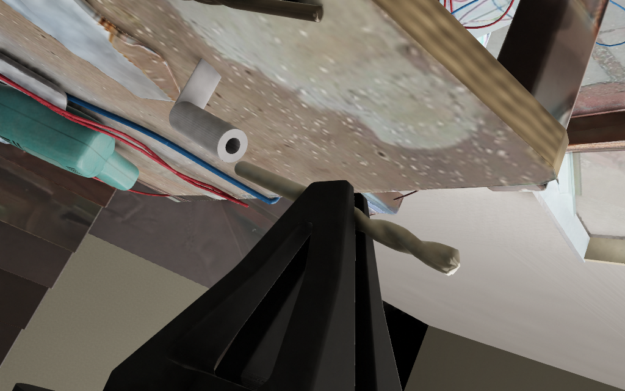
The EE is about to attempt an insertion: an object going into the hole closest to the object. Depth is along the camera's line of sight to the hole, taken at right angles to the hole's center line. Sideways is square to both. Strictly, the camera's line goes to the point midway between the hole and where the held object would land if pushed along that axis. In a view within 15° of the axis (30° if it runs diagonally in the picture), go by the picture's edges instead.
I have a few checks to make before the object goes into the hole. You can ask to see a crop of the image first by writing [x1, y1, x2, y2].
[140, 100, 280, 240]
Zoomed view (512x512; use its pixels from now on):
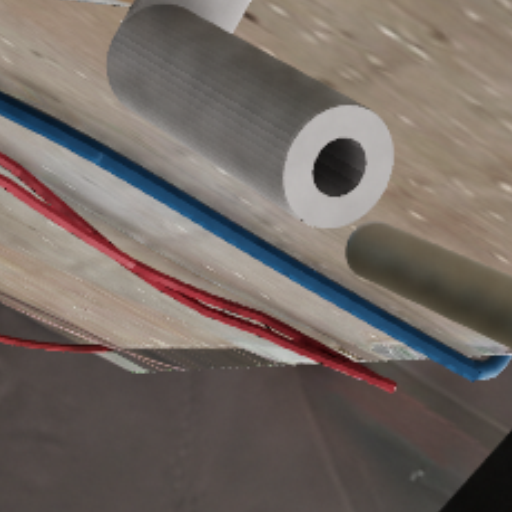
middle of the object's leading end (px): [372, 249]
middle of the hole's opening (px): [339, 167]
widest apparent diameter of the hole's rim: 63 px
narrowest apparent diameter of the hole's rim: 50 px
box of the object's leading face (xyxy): [345, 220, 398, 278]
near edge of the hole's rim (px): [317, 153]
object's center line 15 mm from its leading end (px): [445, 282]
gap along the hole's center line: 0.0220 m
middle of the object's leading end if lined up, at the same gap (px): [450, 233]
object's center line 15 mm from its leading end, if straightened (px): [456, 303]
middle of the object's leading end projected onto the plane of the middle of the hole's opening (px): [263, 180]
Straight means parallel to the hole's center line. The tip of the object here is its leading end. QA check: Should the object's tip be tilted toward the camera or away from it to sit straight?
The tip should be tilted 10° toward the camera.
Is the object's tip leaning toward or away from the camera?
It's leaning away from the camera.
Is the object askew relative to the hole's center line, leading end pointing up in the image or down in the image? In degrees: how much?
down, 5°
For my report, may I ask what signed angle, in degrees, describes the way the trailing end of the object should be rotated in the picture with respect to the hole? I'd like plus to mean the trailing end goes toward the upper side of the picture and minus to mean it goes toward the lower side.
-5°
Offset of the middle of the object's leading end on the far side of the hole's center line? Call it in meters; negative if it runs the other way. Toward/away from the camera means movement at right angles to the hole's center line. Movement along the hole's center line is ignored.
-0.0082
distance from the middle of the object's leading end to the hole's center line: 0.0100 m
